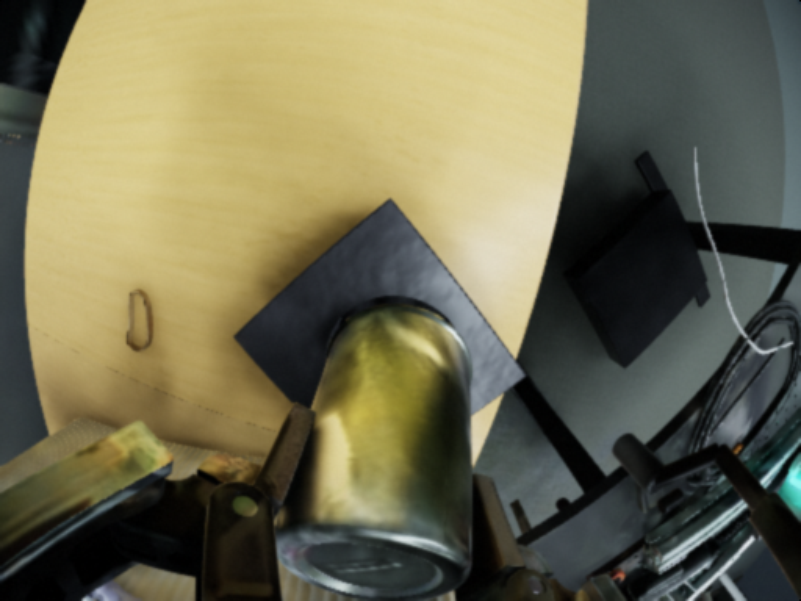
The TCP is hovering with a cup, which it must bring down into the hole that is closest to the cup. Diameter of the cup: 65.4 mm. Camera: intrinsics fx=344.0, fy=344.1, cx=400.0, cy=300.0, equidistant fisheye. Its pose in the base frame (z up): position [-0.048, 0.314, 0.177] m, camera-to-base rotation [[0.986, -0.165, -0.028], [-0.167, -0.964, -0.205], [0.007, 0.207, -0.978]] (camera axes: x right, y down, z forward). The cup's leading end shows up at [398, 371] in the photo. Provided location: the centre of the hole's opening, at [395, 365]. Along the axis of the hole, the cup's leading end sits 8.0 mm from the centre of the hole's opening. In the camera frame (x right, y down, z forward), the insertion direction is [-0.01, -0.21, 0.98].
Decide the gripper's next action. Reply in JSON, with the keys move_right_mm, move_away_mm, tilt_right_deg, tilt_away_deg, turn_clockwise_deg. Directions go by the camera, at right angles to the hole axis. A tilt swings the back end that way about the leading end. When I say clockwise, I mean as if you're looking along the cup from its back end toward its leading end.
{"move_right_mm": -1.5, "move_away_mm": 0.3, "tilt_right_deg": 4, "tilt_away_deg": -10, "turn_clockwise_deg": 0}

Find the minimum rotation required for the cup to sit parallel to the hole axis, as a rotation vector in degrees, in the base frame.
[-9, 6, 0]

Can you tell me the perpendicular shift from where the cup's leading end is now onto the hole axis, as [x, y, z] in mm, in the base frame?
[-1.5, 0.0, 0.0]

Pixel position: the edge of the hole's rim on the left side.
[324, 363]

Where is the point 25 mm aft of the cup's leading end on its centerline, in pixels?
[393, 408]

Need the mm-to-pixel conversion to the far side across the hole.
2.0

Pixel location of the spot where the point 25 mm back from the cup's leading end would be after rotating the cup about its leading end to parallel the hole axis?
[398, 398]

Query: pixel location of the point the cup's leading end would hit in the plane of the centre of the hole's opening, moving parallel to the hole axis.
[398, 364]

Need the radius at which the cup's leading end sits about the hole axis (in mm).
1.5 mm
